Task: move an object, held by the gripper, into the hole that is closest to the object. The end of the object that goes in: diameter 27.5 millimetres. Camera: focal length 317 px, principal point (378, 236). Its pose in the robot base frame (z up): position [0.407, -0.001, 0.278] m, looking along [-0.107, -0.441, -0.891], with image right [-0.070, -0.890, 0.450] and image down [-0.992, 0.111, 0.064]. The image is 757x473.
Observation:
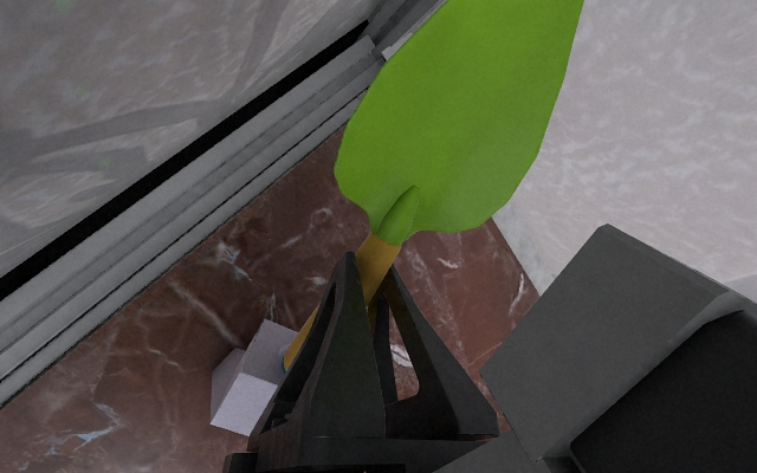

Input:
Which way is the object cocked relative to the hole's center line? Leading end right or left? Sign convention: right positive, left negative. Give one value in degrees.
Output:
1

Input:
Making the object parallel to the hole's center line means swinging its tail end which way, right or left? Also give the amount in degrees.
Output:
right, 1 degree

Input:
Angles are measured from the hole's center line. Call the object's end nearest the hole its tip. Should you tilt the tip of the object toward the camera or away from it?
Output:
toward

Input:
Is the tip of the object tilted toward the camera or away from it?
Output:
away

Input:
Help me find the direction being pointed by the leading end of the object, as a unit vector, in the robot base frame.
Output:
[-0.75, 0.28, -0.60]

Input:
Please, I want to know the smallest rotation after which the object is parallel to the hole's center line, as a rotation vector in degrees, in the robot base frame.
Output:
[5, 4, -4]

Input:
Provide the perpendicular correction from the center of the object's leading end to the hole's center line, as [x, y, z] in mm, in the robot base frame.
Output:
[3.6, -2.9, -7.5]

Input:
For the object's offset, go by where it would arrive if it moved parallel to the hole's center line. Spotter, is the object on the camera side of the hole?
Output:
Yes

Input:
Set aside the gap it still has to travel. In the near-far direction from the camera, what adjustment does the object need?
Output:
Move it farther from the camera.

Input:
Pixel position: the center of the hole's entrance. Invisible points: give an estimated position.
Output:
(300, 361)

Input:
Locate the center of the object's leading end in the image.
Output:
(303, 366)

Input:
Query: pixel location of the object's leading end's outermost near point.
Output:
(291, 384)

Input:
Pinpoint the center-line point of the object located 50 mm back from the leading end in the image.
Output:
(337, 314)

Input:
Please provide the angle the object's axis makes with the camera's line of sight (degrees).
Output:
35 degrees

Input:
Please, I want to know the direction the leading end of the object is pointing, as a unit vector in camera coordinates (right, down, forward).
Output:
[-0.46, 0.74, 0.49]

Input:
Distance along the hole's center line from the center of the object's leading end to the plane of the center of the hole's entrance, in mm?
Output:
7 mm

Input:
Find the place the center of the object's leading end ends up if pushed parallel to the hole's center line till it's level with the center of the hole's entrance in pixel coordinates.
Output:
(298, 374)
